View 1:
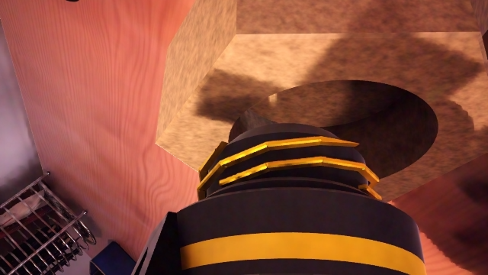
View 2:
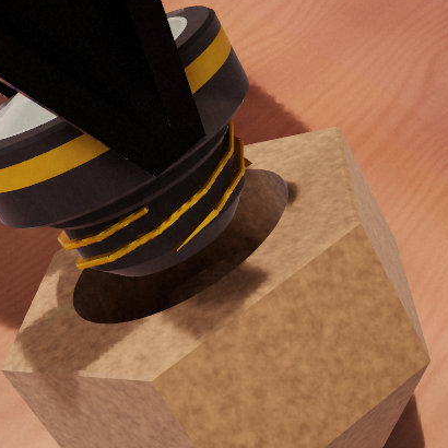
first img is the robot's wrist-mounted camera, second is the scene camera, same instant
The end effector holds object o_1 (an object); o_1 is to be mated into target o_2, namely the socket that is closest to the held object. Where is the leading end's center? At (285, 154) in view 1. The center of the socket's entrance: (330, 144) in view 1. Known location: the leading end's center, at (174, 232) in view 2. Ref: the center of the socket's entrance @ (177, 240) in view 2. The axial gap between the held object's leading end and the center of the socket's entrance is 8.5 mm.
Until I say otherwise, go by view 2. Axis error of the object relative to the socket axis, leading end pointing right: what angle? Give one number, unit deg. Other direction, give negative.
-1
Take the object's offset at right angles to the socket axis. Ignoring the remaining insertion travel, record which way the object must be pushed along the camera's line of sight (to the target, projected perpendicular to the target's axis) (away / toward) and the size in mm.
Away, 15.7 mm
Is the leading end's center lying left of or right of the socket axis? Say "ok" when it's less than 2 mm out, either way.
ok
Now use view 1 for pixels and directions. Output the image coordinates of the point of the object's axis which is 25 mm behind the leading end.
(288, 261)
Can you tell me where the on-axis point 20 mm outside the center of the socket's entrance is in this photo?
(337, 217)
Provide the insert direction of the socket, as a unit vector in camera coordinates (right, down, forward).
[0.01, -0.85, 0.53]
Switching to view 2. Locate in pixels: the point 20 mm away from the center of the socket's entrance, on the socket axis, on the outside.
(130, 164)
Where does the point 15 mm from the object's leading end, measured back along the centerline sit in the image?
(136, 168)
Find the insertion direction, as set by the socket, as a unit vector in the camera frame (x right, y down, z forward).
[0.48, 0.81, 0.34]
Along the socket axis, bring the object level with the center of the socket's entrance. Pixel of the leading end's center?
(195, 266)
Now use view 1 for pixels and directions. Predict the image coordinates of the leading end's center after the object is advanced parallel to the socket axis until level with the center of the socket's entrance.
(284, 123)
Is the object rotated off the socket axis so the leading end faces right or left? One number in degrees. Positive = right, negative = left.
1
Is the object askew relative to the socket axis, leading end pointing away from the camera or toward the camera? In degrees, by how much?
toward, 1°
